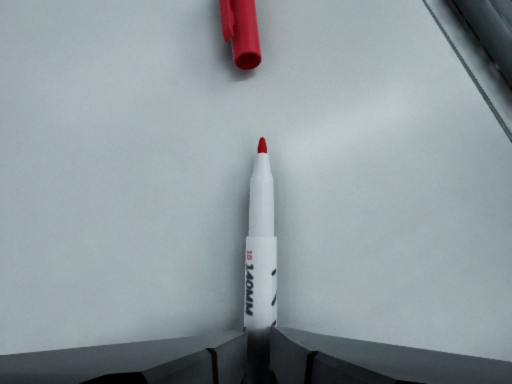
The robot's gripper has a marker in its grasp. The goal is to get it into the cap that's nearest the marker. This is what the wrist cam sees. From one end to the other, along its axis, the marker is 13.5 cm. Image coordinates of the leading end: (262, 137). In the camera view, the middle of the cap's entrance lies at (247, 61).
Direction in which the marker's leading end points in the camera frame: [0.01, -0.98, 0.18]
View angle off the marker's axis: 66°
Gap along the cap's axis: 31.9 mm
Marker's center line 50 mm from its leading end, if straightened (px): (281, 279)
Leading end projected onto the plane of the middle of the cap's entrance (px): (251, 55)
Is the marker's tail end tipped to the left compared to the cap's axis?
Yes
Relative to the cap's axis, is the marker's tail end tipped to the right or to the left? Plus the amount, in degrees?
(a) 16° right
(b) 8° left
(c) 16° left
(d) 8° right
b
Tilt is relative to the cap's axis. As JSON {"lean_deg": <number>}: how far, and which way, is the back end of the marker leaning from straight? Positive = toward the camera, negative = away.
{"lean_deg": 4}
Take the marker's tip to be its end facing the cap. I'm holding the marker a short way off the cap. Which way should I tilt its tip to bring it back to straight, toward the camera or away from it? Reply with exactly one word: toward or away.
toward
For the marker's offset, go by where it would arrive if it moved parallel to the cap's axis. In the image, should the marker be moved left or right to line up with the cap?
Left
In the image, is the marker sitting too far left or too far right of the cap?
Right
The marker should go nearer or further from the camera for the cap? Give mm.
Further, 2.7 mm.
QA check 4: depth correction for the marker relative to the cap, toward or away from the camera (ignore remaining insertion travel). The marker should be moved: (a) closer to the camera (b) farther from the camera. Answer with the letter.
b
